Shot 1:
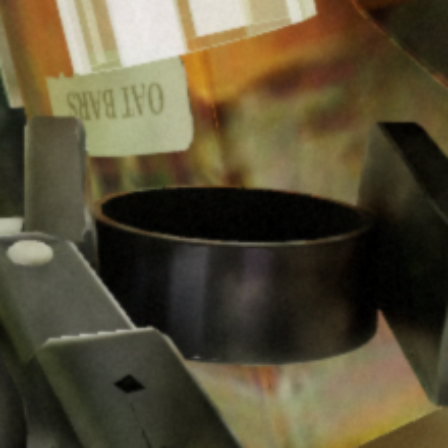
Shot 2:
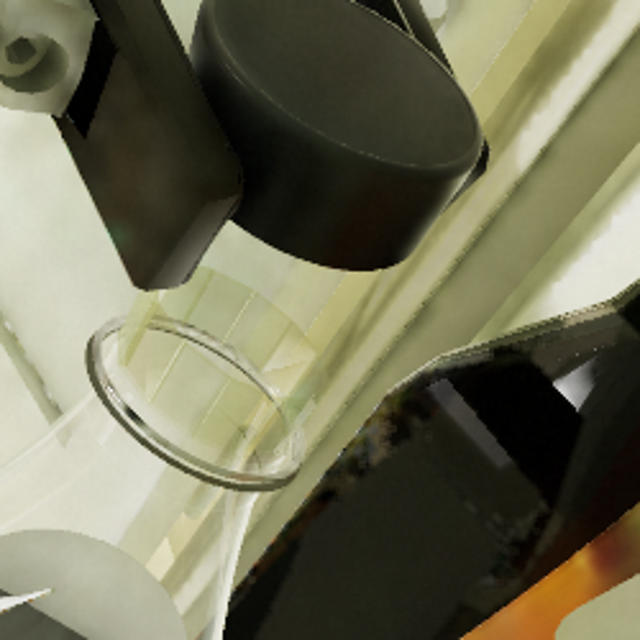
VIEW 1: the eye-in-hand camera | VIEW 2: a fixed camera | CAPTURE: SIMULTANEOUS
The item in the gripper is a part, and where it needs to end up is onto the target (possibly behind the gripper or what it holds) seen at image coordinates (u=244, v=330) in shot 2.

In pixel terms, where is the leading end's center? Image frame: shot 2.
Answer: [300, 177]

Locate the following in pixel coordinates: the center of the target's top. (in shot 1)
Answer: [192, 45]

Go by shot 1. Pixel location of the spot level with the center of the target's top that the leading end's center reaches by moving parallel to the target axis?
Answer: [194, 47]

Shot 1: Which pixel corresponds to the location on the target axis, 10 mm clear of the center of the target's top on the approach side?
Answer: [208, 116]

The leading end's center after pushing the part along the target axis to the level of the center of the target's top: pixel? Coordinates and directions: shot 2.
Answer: [223, 308]

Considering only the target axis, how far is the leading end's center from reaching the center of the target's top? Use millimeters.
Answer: 22 mm

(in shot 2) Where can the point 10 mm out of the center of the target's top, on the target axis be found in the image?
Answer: [277, 276]

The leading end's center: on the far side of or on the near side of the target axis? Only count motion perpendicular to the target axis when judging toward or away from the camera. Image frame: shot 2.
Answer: Far side

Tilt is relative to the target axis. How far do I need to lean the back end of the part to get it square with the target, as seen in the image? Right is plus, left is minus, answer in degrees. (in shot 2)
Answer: 5°

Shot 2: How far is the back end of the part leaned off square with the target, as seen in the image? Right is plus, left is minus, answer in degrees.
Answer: -5°

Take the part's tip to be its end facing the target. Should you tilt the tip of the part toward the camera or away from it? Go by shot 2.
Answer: toward

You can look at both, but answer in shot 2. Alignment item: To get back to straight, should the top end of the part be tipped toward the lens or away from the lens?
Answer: The top end should be tipped 13° away from the lens.

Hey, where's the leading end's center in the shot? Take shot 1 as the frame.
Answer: [230, 209]

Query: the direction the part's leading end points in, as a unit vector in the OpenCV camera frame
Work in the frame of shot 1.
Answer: [0.00, -0.98, -0.18]

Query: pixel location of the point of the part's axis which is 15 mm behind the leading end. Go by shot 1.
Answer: [227, 317]

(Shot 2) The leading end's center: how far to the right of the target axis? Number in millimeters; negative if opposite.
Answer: -4

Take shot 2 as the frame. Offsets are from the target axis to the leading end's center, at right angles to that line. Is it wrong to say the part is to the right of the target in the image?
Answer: Yes

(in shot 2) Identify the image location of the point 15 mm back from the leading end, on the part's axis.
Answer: [351, 69]
